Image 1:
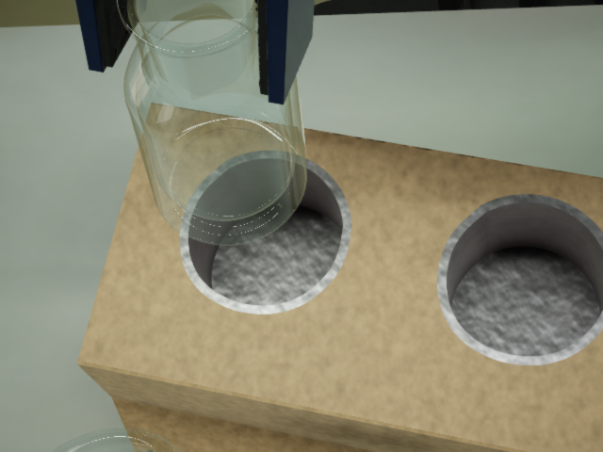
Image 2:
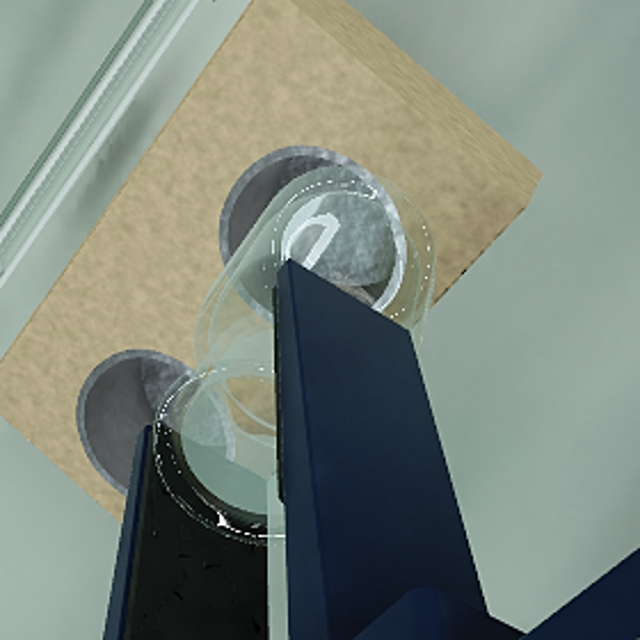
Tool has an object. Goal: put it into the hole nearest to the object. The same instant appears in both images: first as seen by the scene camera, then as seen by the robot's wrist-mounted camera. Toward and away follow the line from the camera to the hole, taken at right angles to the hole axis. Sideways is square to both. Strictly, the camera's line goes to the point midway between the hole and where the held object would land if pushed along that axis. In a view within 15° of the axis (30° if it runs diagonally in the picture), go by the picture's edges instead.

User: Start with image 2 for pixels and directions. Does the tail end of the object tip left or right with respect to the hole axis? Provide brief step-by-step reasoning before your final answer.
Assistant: Leading end at (345, 252)
50 mm back along its center line: (302, 347)
If it were straight, that would be at (278, 318)
The difference has a component of 23.7 px right
At about 4.87 px/mm, that's 23.7 / 4.87 = 4.9 mm
Its tail end leans asin(4.9 / 50) = 6° that way, so its leading end points left
=> right
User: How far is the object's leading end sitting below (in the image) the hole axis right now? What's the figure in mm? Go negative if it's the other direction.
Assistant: -2.7
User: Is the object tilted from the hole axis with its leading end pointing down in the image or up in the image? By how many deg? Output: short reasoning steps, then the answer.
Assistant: Leading end at (345, 252)
50 mm back along its center line: (302, 347)
If it were straight, that would be at (278, 318)
The difference has a component of 27.4 px down in the image
At about 4.78 px/mm, that's 27.4 / 4.78 = 5.7 mm
Its tail end leans asin(5.7 / 50) = 7° that way, so its leading end points up in the image
=> up, 7°
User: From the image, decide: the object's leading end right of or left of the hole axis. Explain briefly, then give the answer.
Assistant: Leading end at (345, 252), hole at (309, 243)
Gap along the axis ≈ 13.6 mm
Pushed straight in, it lands at (360, 238)
Its miss has a component of 50.8 px right
Scale that way ≈ 3.81 px/mm
Offset = 50.8 / 3.81 = 13.3 mm
=> right
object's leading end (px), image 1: (229, 180)
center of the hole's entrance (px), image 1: (264, 231)
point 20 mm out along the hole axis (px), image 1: (254, 207)
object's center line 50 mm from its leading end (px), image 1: (210, 83)
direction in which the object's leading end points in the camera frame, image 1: [0.06, 0.46, 0.88]
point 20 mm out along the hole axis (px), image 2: (284, 265)
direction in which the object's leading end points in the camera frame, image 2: [0.22, -0.43, 0.88]
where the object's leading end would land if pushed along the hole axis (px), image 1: (237, 197)
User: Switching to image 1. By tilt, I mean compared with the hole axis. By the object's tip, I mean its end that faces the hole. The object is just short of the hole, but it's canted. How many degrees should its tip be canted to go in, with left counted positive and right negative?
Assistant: -6°
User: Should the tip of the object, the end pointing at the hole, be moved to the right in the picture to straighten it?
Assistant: Yes
